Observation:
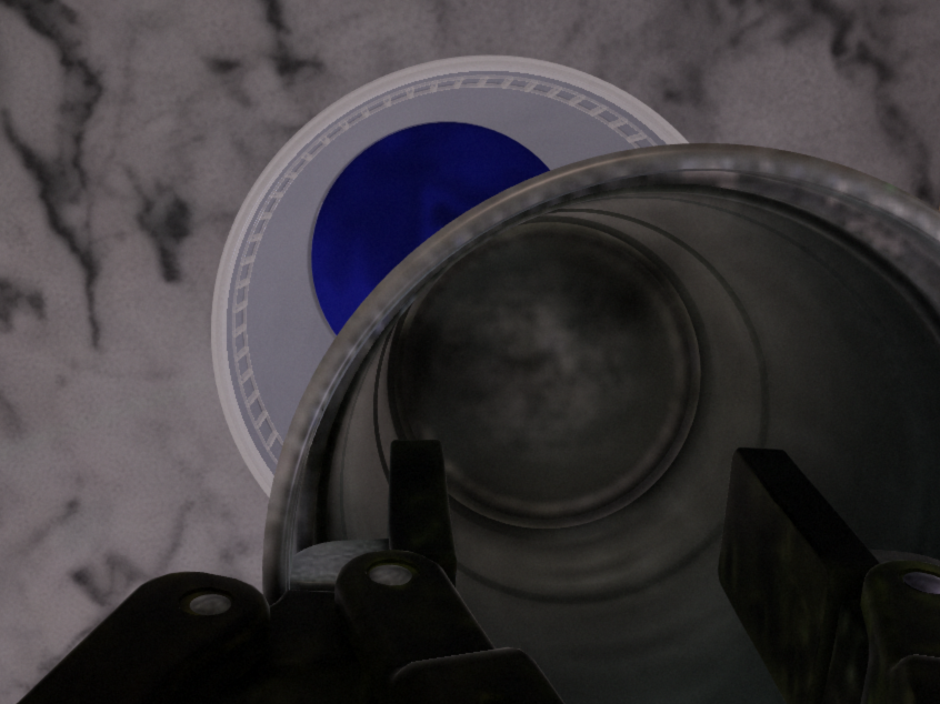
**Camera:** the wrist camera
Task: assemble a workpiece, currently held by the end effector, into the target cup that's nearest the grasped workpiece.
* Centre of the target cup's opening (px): (487, 338)
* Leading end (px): (546, 375)
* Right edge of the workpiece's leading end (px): (700, 374)
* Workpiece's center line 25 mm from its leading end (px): (564, 401)
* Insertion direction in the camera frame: [-0.04, -0.21, 0.98]
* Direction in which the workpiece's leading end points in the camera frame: [-0.03, -0.18, 0.98]
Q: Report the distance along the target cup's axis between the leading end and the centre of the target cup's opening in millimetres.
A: Hard to tell from nearly end-on: probably 0 to 19 mm. A look from the side would settle it.
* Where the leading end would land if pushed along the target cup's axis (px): (545, 373)
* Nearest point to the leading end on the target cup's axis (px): (488, 339)
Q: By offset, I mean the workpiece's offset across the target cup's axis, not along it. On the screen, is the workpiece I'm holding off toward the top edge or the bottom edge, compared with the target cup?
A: bottom
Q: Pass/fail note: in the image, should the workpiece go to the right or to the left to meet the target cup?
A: To the left
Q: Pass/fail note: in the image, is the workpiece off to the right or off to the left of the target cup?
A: Off to the right
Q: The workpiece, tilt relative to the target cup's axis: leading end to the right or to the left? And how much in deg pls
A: 1 deg right
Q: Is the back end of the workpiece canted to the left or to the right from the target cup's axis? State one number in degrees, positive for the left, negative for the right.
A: 1
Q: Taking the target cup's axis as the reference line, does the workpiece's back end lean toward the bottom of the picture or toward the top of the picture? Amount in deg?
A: 1 deg up
